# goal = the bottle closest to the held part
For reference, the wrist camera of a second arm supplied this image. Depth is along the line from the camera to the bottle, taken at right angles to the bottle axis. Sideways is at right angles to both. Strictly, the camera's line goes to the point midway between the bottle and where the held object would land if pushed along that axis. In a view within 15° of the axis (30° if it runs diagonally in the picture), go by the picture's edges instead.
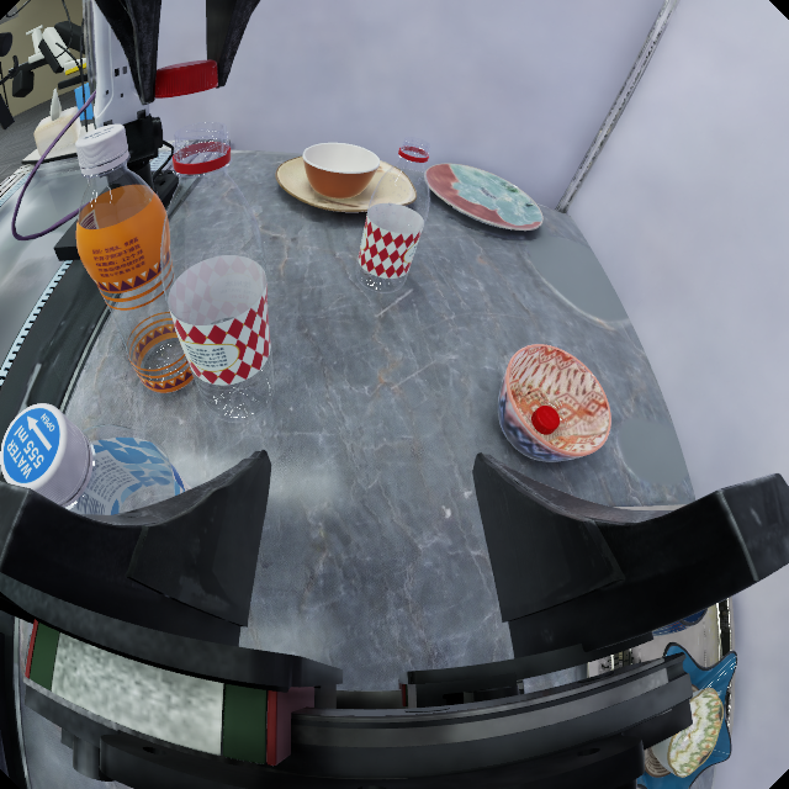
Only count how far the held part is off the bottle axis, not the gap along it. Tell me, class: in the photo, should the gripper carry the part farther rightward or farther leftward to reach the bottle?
It should carry it farther rightward.
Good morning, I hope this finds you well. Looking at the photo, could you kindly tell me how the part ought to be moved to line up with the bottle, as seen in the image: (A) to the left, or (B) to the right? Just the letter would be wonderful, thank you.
B
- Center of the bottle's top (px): (200, 129)
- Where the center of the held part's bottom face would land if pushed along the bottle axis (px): (187, 128)
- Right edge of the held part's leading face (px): (217, 85)
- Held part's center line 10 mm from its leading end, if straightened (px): (185, 69)
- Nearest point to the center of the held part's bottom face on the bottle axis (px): (199, 90)
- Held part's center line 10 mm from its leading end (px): (185, 69)
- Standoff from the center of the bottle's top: 19.2 mm
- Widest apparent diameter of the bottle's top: 53 px
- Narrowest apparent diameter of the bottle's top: 15 px
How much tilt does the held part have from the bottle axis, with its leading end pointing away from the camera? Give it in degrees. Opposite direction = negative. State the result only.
-4
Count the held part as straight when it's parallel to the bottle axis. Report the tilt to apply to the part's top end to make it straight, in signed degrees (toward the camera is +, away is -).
+4°
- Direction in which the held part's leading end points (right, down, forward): [-0.17, 0.56, 0.81]
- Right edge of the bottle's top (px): (226, 125)
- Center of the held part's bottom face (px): (185, 90)
